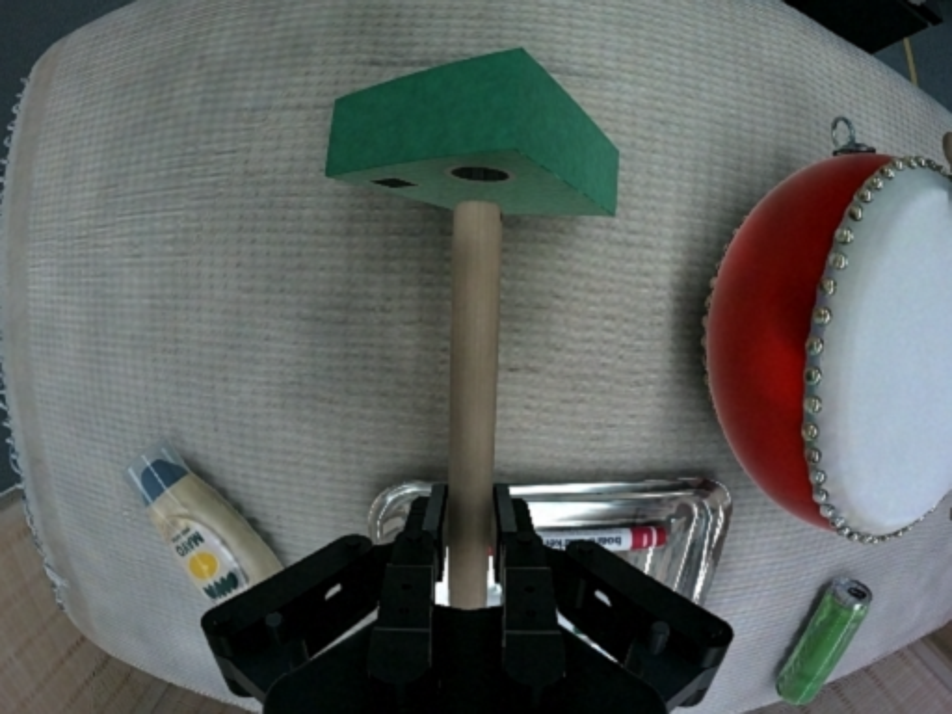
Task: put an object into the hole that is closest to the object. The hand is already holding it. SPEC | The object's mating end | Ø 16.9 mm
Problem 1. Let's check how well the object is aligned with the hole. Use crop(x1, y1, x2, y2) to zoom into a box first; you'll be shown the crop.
crop(300, 100, 620, 420)
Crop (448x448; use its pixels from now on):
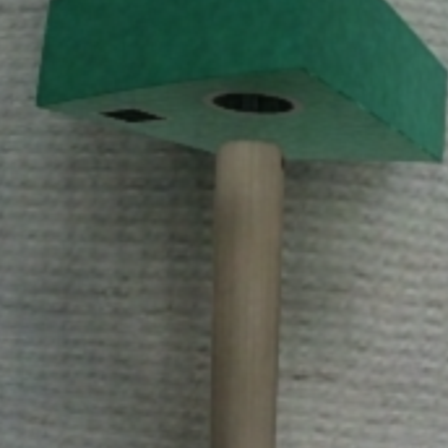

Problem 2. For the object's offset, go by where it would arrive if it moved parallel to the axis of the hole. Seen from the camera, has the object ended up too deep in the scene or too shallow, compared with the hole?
Too shallow

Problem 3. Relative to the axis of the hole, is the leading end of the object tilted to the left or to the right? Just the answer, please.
left

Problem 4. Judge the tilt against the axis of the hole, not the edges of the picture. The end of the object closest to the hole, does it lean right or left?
It leans left.

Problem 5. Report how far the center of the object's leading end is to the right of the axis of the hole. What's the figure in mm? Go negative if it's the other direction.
0.3

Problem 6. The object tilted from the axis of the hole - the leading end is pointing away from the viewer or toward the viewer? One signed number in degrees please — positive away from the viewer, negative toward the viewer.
-0.2

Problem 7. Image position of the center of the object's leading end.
(250, 144)

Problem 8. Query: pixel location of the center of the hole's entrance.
(253, 103)

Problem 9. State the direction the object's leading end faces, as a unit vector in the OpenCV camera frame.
[0.03, -0.98, -0.17]

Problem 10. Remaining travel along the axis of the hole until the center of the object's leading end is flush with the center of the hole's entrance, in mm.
12.9 mm

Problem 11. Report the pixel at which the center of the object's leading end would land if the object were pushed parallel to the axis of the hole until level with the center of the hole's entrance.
(254, 94)
